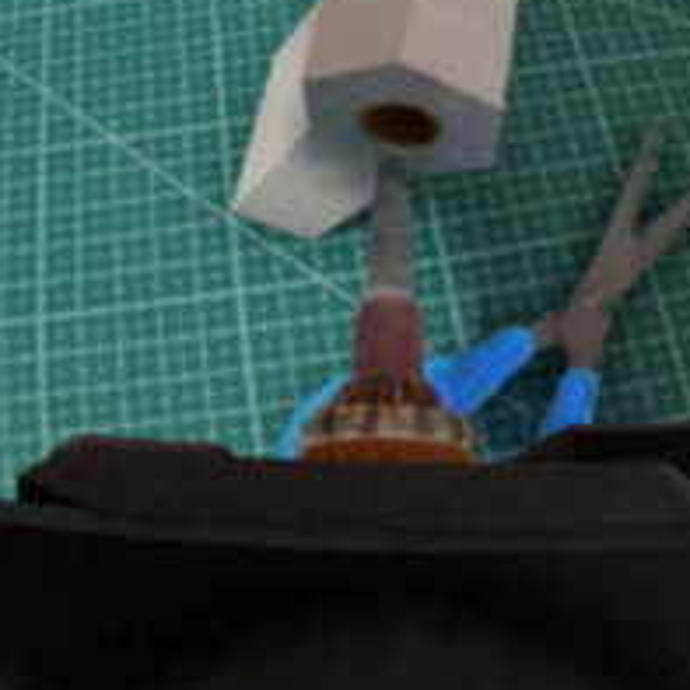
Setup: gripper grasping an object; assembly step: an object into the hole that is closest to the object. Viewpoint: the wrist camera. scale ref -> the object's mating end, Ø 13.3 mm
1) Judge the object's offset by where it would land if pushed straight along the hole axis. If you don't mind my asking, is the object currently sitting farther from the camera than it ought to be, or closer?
farther

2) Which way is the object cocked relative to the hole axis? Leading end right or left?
Left

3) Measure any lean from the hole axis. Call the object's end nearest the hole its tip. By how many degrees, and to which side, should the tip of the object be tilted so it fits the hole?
9° to the right

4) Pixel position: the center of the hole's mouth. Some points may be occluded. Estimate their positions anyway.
(400, 125)

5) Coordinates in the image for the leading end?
(391, 161)

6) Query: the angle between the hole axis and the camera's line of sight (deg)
59°

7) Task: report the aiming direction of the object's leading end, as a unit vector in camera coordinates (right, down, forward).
[0.02, -0.87, 0.50]

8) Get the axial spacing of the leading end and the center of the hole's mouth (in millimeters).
5 mm

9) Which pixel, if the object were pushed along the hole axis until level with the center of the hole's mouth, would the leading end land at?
(396, 139)
